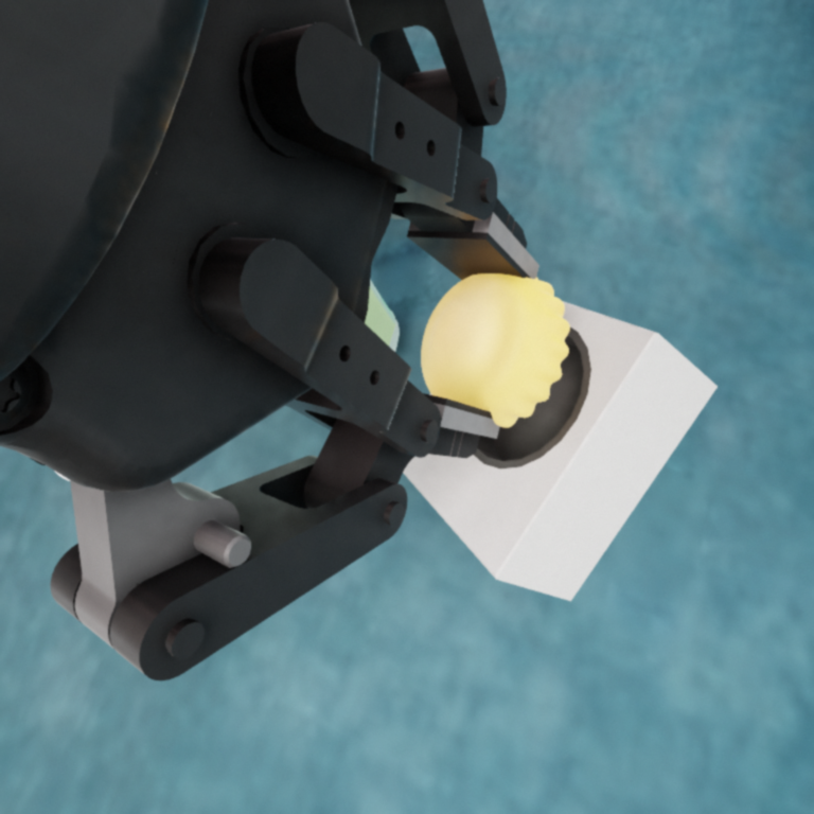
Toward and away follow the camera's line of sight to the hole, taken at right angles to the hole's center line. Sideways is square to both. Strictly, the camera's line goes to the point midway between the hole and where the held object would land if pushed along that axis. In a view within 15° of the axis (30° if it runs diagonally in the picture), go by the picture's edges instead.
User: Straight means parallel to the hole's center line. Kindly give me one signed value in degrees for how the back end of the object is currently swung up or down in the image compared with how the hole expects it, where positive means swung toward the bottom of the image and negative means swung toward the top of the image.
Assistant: +7.3°
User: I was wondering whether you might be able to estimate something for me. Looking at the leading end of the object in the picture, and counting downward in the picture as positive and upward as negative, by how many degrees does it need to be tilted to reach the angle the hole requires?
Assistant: +7.3°
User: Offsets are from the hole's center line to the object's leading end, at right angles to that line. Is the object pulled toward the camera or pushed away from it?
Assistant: pulled
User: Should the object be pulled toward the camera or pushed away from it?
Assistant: pushed
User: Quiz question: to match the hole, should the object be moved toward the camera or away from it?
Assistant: Away from it
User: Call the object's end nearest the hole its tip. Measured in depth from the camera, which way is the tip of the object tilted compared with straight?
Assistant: Away from the camera
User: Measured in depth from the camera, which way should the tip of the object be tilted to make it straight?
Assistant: Toward the camera
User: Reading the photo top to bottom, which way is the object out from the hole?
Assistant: Toward the top
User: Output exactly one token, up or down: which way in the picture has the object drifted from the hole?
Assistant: up
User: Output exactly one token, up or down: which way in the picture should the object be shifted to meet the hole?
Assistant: down
